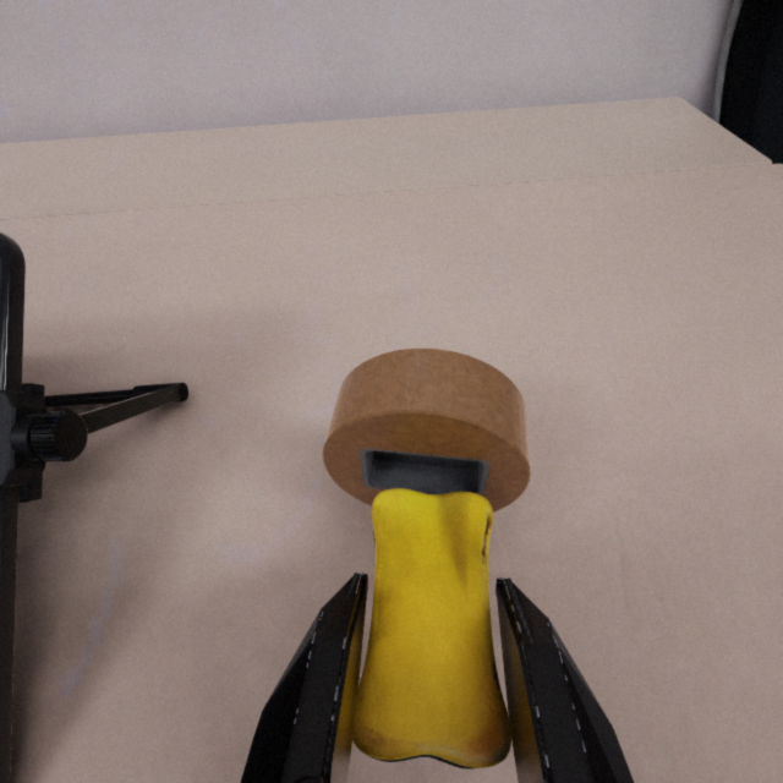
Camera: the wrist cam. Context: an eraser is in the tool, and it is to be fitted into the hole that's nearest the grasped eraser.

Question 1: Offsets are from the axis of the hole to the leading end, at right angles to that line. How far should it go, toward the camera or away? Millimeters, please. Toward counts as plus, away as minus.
+3.1 mm
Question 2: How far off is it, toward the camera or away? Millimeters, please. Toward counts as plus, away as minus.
-3.1 mm
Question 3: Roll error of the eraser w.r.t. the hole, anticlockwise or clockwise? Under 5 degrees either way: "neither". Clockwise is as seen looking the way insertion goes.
neither
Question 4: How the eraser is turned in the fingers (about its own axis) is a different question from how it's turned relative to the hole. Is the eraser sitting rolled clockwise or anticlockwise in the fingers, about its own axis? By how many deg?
clockwise, 1 degree
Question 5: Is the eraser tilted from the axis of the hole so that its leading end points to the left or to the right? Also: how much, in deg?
left, 4 degrees
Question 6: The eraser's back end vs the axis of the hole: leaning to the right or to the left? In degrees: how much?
right, 4 degrees
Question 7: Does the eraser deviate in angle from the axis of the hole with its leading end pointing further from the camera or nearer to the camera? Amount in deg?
nearer, 1 degree
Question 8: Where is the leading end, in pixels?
[430, 502]
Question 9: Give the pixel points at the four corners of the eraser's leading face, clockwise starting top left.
[381, 484], [483, 488], [474, 518], [383, 514]
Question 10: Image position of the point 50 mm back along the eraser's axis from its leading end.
[429, 682]
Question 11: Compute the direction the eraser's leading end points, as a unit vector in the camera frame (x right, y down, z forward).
[0.06, -0.77, 0.63]
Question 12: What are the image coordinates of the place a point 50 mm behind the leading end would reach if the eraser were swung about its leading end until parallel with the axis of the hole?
[414, 680]
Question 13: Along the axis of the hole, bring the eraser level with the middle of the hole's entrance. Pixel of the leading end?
[432, 480]
